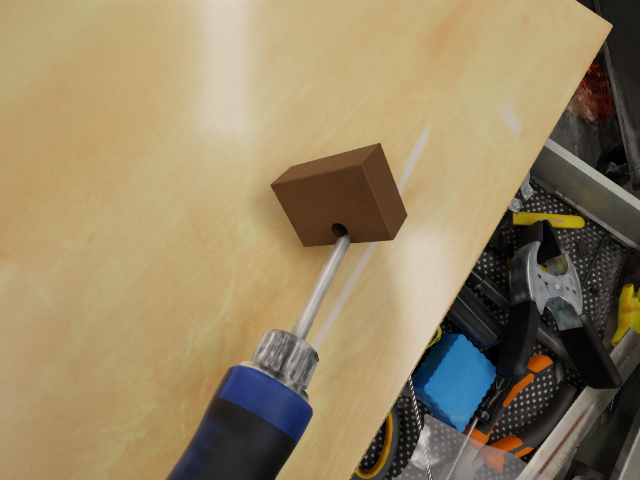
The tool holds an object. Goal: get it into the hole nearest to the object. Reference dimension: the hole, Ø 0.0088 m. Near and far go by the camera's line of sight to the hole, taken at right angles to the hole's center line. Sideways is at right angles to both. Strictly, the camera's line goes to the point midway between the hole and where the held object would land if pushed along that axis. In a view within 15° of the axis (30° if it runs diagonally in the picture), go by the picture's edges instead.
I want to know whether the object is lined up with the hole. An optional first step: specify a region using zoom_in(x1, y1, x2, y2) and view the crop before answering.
zoom_in(290, 190, 390, 290)
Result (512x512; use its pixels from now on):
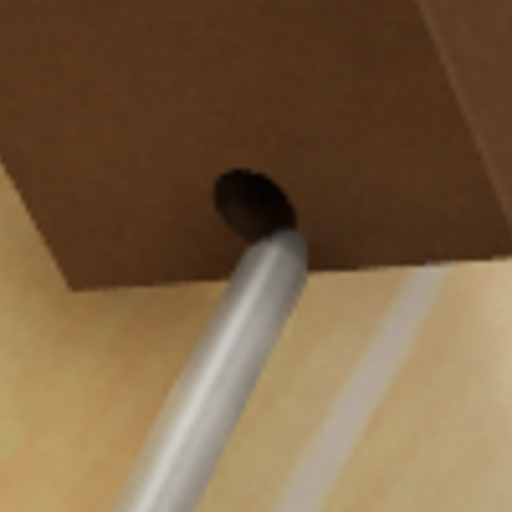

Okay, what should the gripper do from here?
Swing the object's tail end 6.5° to the left and 7.2° nearer to the camera, pivoting on its leading end. Shift the object 4.5 mm to the left. Then slide it straight in.
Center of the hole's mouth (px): [254, 207]
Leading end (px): [290, 239]
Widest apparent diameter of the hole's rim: 93 px
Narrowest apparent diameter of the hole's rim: 63 px

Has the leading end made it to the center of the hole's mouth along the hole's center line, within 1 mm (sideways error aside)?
Yes
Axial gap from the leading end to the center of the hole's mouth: 0.9 mm
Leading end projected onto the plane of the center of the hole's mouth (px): [294, 233]
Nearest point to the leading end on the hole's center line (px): [250, 213]
